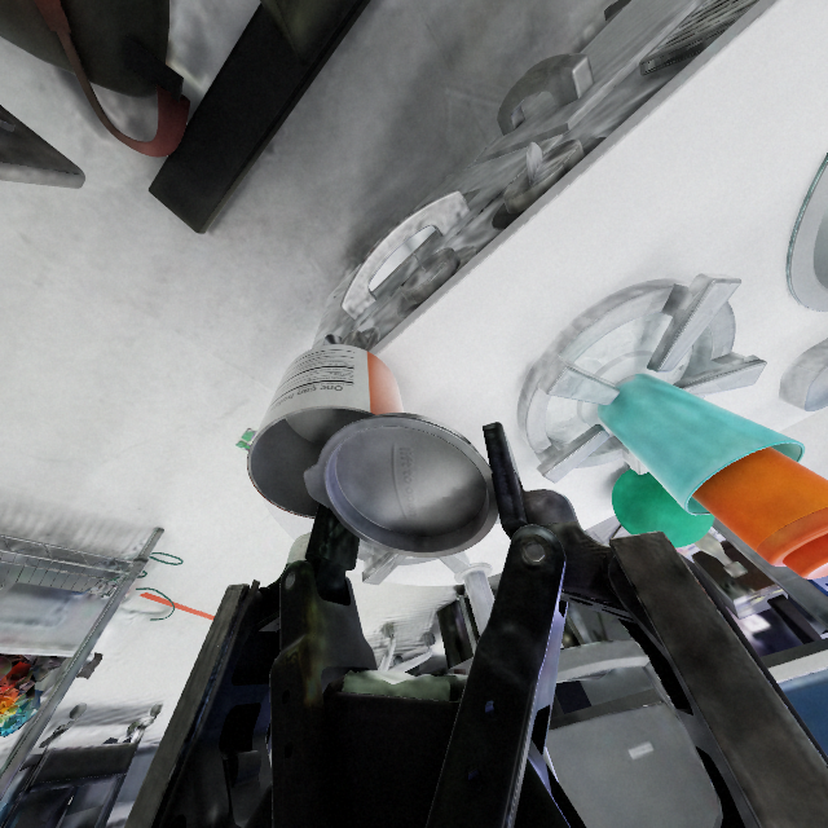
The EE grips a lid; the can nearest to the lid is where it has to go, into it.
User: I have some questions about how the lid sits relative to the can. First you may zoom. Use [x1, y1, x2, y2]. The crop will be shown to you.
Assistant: [190, 220, 620, 650]
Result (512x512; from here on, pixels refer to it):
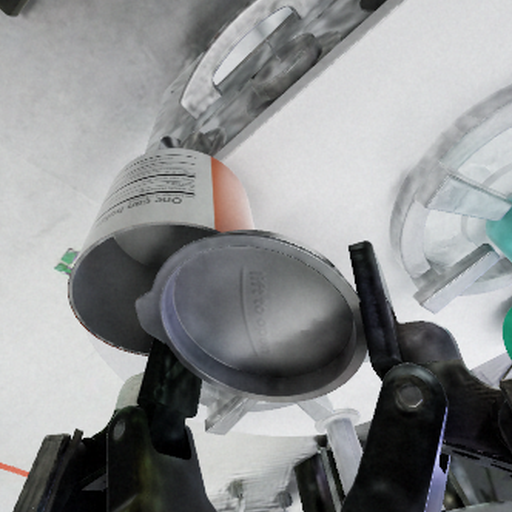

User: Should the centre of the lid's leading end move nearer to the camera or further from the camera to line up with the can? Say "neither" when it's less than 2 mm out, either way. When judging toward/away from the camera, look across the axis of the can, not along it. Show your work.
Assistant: Leading end at [259, 312], can at [173, 299]
Gap along the axis ≈ 11.8 mm
Pushed straight in, it lands at [254, 286]
Its miss has a component of 6.1 px nearer to the camera
Scale that way ≈ 2.06 px/mm
Offset = 6.1 / 2.06 = 3.0 mm
So: further

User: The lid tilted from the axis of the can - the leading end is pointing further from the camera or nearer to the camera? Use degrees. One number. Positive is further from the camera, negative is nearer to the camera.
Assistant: 6
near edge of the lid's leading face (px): [266, 230]
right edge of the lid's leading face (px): [356, 328]
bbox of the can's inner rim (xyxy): [72, 224, 263, 353]
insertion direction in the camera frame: [-0.16, -0.58, 0.80]
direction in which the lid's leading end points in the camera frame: [0.19, -0.48, 0.86]
